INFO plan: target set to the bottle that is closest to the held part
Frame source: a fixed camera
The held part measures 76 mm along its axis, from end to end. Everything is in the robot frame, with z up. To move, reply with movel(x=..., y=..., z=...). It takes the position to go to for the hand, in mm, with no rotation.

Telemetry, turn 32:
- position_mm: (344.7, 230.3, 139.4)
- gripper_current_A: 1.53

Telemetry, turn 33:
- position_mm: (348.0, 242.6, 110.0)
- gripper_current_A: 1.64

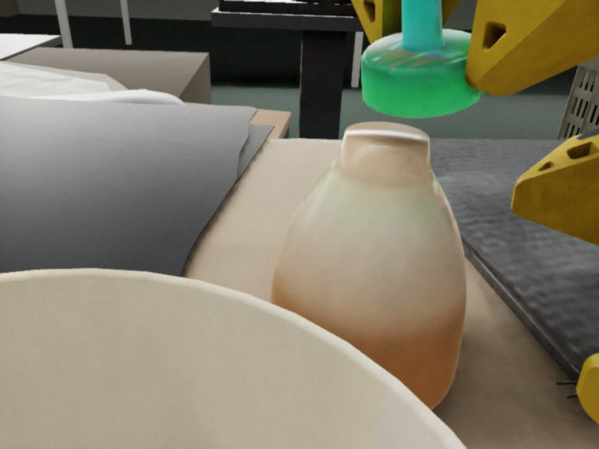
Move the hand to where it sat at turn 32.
movel(x=344.7, y=230.3, z=139.4)
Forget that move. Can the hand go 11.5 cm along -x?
movel(x=233.0, y=242.6, z=110.0)
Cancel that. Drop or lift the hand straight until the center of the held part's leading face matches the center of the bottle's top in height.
movel(x=348.0, y=242.6, z=97.2)
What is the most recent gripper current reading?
1.64 A
